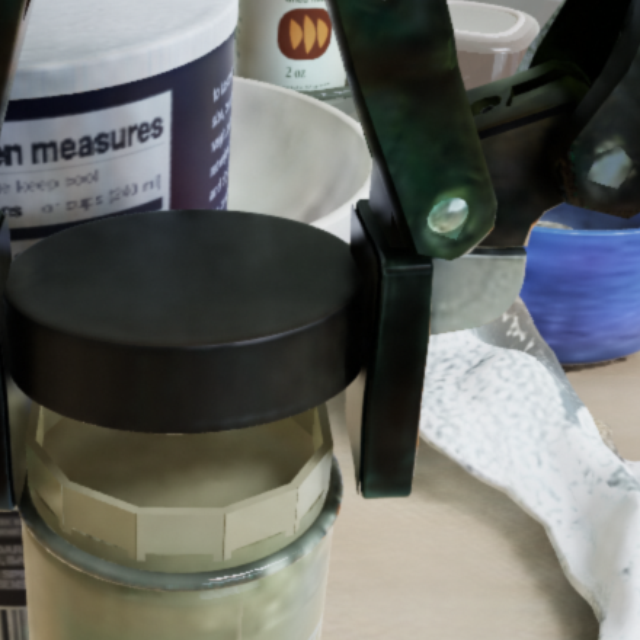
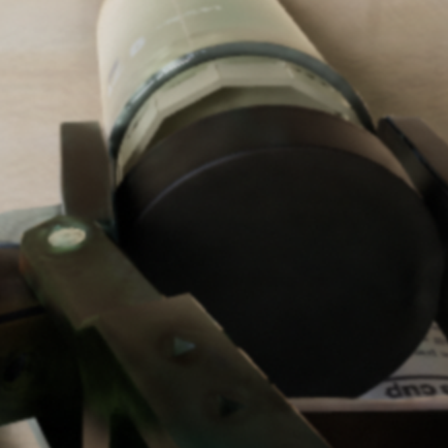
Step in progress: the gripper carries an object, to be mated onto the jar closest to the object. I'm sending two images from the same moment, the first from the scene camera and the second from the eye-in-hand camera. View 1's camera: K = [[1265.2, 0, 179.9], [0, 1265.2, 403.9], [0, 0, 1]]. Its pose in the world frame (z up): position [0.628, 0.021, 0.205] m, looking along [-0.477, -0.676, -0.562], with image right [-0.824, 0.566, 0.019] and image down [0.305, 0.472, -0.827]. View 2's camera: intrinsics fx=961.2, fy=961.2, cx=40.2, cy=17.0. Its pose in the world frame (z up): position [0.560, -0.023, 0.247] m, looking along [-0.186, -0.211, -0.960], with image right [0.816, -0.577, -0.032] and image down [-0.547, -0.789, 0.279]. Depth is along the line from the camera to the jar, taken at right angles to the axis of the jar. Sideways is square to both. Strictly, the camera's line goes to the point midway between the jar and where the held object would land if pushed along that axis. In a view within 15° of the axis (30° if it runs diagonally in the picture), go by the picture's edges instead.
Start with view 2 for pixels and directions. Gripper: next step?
Tilt the object's rear end 7° towards the camera, pivoting on its leading end. Shift the object 1.9 mm right and 2.1 mm towards the camera. Then slide it straight on.
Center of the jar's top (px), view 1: (178,419)
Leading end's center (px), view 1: (186,347)
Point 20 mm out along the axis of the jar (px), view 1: (180,296)
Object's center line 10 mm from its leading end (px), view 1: (184,281)
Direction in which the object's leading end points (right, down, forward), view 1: [0.03, 0.88, 0.46]
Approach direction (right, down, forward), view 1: [-0.02, 0.83, 0.56]
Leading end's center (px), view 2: (257,245)
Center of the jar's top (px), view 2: (252,199)
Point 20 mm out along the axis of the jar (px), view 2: (277,262)
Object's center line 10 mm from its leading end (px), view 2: (272,286)
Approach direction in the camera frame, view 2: [0.03, -0.28, 0.96]
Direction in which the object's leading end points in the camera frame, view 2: [-0.02, -0.39, 0.92]
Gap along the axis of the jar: 10.3 mm
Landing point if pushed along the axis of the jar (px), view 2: (245,214)
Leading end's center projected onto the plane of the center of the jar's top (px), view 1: (185,408)
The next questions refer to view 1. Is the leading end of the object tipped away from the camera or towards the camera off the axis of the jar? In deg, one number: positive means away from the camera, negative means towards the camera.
-6
